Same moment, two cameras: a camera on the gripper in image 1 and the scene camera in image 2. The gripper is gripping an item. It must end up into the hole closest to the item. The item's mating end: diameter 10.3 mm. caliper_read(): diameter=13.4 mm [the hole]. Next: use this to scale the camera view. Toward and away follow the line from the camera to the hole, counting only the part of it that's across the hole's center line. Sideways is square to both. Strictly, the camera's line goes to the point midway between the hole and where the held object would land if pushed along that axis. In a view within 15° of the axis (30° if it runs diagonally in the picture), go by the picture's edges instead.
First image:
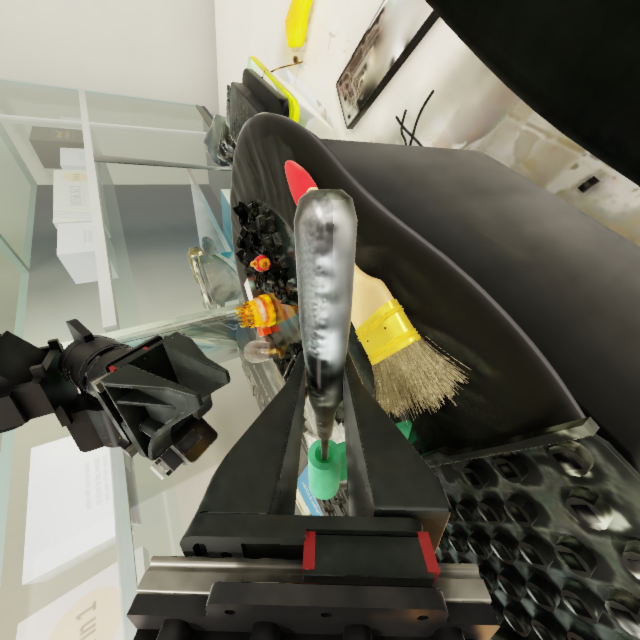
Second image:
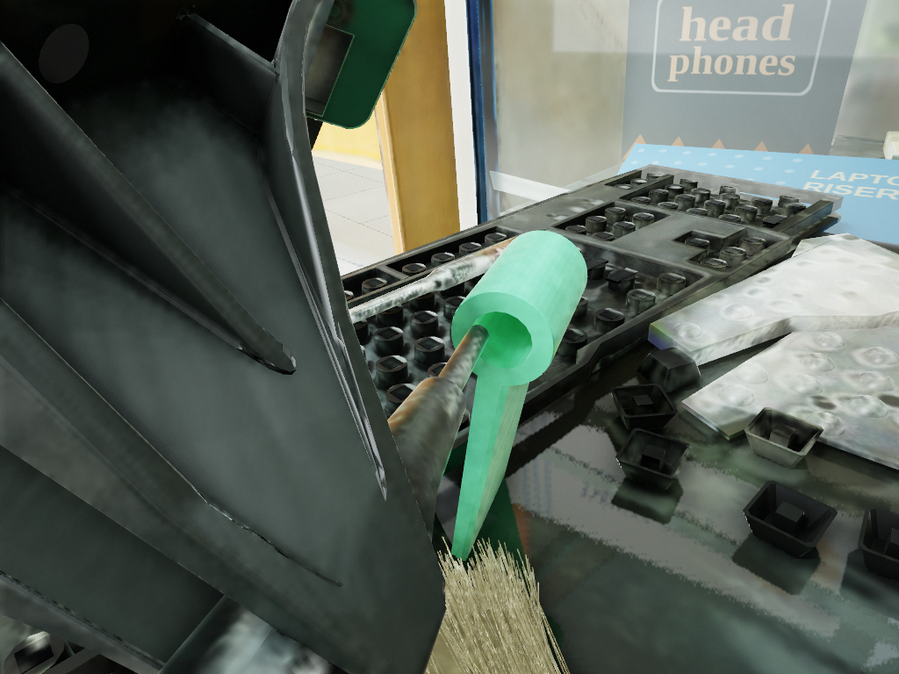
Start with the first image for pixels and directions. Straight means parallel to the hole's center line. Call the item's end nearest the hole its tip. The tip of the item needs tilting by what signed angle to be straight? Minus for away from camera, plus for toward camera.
-3°
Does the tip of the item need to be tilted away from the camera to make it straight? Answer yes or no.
yes
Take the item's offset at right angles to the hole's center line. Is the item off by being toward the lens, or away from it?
Toward the lens, 4.5 mm.
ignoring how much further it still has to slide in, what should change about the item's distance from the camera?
make it farther
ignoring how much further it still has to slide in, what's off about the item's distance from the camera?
it's too close
